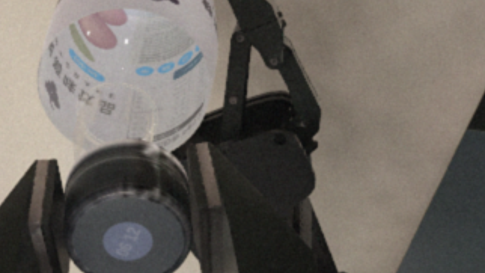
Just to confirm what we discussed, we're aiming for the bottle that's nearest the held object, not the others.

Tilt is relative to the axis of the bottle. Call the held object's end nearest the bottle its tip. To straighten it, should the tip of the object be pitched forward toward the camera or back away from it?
The tip should be pitched forward toward the camera.

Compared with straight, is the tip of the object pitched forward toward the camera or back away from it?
The tip is pitched back away from the camera.

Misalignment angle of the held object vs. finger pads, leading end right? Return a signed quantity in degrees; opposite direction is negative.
-1

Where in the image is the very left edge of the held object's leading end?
[65, 183]

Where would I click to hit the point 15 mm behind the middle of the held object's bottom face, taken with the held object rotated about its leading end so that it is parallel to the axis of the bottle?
[120, 233]

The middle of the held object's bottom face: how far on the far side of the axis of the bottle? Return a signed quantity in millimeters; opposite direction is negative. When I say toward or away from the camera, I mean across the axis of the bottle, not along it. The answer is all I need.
-17

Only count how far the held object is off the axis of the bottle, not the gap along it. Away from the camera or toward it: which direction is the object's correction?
Away from the camera.

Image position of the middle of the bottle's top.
[111, 151]

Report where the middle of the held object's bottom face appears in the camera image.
[126, 190]

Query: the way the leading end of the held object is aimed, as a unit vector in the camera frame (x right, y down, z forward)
[0.05, -0.53, 0.85]

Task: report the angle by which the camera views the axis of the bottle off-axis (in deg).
40

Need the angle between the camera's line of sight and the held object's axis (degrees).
35

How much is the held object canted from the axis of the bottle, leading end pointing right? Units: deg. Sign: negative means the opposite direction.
-6

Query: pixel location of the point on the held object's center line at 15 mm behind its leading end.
[127, 227]
